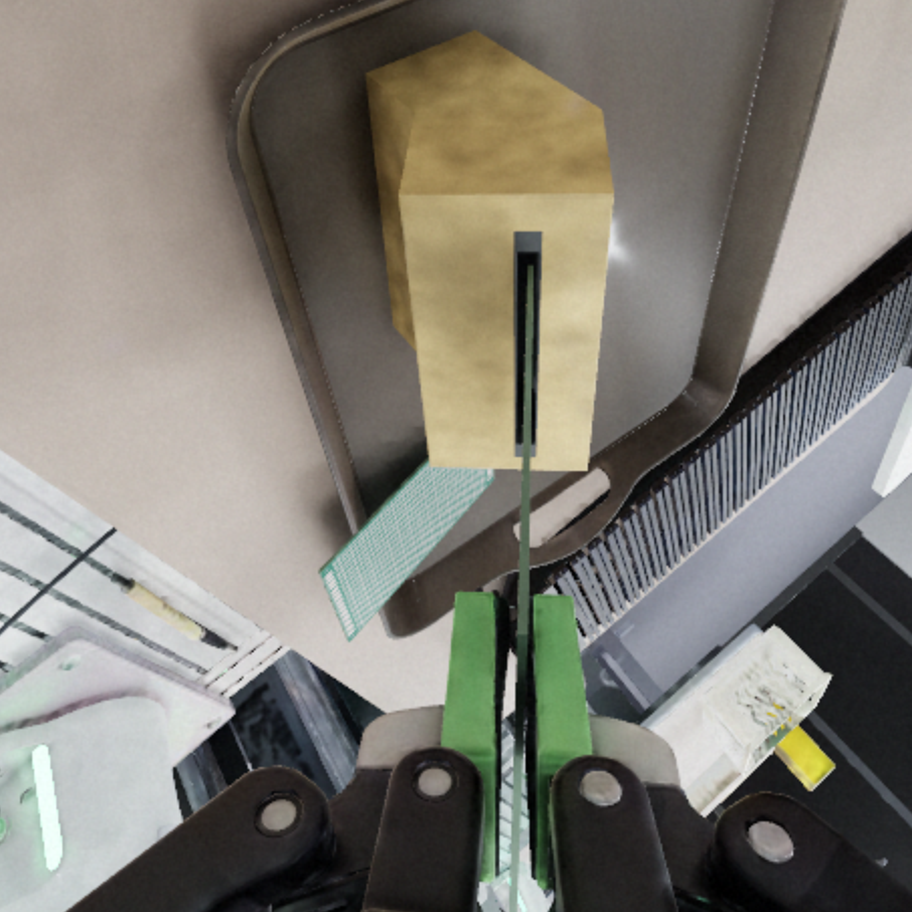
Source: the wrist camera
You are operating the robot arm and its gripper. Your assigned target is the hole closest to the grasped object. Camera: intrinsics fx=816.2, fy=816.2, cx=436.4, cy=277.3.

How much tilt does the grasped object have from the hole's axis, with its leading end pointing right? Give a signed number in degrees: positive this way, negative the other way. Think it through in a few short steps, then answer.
Leading end at (526, 383)
50 mm back along its center line: (524, 502)
If it were straight, that would be at (527, 532)
The difference has a component of 3.2 px left
At about 4.03 px/mm, that's 3.2 / 4.03 = 0.8 mm
Its back end leans asin(0.8 / 50) = 1° that way, so its leading end points right
Answer: +1

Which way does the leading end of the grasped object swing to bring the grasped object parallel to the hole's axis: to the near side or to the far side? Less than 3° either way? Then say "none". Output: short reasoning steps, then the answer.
If it were straight, the grasped object would be seen about 49° from end-on
It's seen about 35° from end-on
Its back end leans 49 - 35 = 14° to the near side, so its leading end points to the far side
Answer: Near side
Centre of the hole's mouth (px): (526, 358)
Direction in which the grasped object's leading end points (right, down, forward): [0.11, -0.47, 0.88]
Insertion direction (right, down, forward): [0.08, -0.66, 0.75]
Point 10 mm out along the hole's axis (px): (526, 383)
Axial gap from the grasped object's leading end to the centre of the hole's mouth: 9.5 mm
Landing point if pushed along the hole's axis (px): (526, 360)
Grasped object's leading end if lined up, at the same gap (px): (526, 382)
